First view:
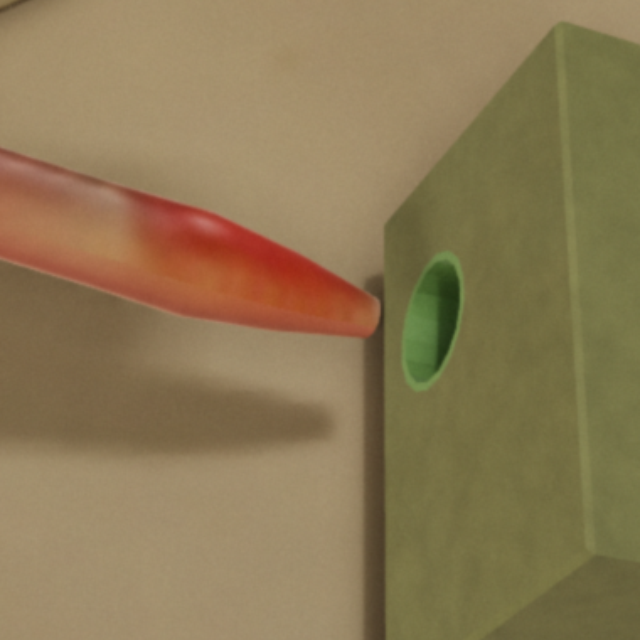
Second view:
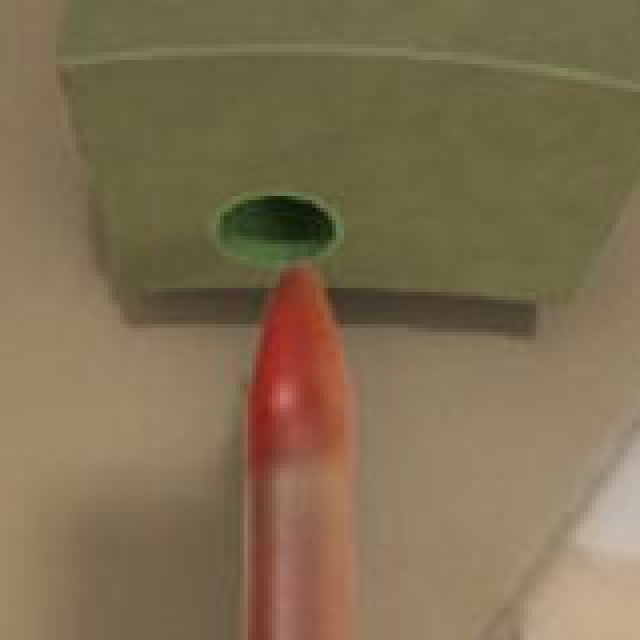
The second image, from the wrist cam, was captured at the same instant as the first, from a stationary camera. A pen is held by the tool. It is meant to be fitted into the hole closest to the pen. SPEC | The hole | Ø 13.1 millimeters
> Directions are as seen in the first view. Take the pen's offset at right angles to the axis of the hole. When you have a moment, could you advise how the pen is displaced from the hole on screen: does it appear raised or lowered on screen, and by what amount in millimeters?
Lowered, 1.1 mm
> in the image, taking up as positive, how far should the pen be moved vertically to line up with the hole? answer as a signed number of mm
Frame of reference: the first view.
+1.1 mm
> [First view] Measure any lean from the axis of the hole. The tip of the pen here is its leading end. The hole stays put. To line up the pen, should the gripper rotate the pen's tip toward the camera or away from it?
Rotate the tip 6.4° toward the camera.
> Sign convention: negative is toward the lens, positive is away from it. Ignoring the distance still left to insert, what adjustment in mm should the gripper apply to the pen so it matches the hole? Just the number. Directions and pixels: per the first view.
2.8
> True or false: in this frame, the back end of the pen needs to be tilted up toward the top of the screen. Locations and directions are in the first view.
False
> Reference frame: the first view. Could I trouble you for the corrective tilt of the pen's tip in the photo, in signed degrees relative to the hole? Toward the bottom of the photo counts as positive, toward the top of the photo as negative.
-4.2°
